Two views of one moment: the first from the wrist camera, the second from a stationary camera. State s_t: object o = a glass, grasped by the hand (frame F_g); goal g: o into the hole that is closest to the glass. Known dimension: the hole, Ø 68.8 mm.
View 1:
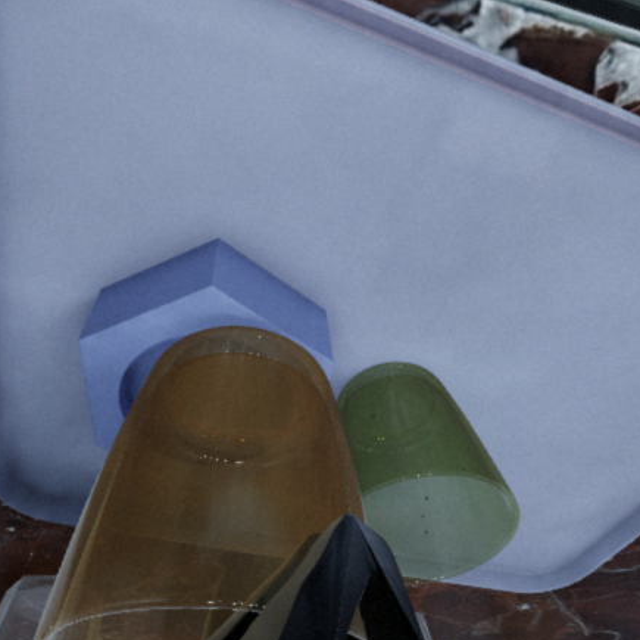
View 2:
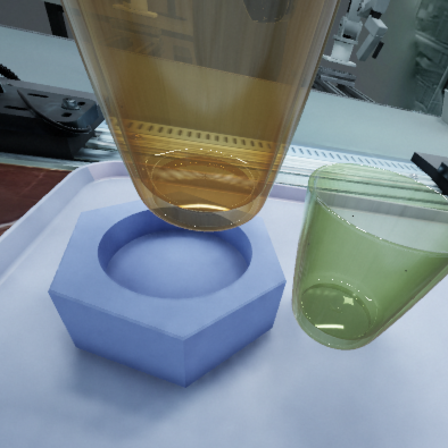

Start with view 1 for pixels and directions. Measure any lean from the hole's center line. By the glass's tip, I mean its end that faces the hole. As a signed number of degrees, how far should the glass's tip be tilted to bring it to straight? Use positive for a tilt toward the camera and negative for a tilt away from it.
-7°

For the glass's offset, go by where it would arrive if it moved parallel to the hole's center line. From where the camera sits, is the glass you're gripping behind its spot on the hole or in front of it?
In front

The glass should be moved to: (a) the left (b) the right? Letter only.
a
